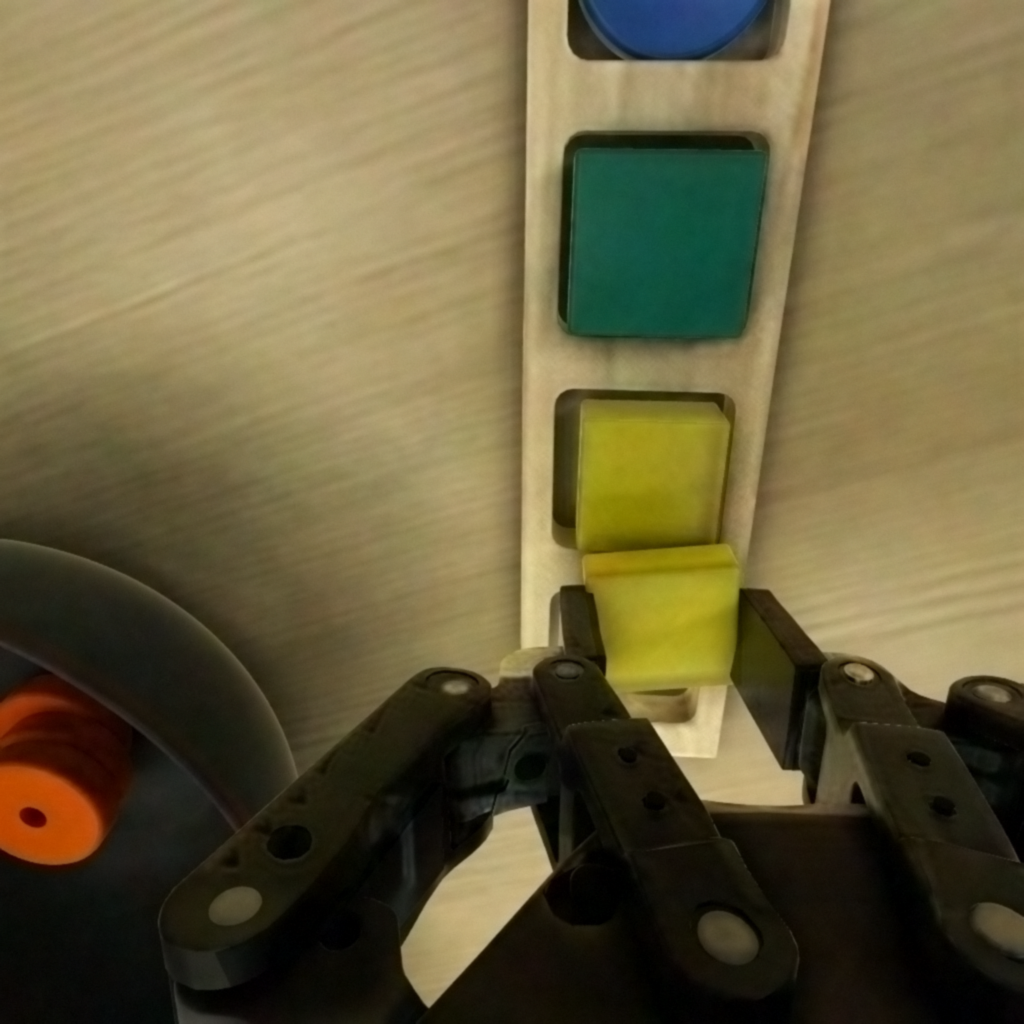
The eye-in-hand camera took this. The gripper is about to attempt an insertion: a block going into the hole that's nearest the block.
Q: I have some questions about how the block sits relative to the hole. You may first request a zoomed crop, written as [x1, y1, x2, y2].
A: [410, 370, 920, 880]
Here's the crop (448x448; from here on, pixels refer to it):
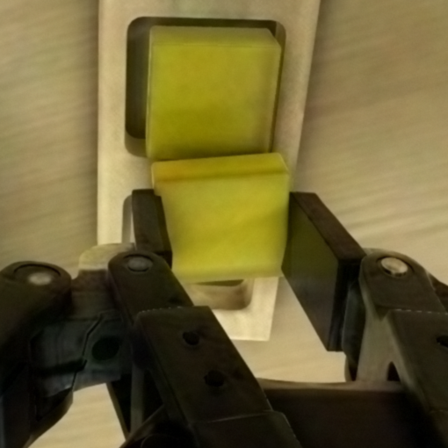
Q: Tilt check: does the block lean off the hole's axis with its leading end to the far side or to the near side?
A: Near side
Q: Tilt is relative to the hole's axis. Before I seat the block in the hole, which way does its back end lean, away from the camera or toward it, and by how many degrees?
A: Away from the camera, by 4.3 degrees.
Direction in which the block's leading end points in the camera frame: [0.02, -0.46, 0.89]
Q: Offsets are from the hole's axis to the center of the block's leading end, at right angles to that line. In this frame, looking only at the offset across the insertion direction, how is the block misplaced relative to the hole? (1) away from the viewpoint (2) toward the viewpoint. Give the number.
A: 2
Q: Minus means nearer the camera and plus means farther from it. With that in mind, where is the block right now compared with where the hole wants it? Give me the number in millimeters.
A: -20.3 mm
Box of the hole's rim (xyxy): [119, 192, 265, 311]
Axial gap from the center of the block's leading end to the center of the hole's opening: 9.9 mm
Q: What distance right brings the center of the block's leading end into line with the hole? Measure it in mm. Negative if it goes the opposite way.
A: -9.5
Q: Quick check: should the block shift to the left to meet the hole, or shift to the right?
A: It should shift to the left.
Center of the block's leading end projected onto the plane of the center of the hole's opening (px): (212, 189)
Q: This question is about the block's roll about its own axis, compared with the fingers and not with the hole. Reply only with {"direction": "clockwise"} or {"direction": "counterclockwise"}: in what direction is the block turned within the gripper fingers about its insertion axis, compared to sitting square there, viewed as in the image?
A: {"direction": "counterclockwise"}
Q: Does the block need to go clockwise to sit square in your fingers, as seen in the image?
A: Yes
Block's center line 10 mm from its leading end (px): (222, 230)
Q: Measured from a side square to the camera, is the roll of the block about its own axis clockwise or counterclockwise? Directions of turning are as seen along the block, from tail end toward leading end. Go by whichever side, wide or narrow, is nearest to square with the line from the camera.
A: Clockwise
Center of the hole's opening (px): (188, 254)
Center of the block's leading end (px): (216, 207)
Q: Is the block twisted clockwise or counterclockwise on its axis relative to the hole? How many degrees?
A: Counterclockwise, 6.1°
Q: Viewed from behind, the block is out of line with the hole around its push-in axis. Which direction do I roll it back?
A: Clockwise
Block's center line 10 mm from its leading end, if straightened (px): (220, 228)
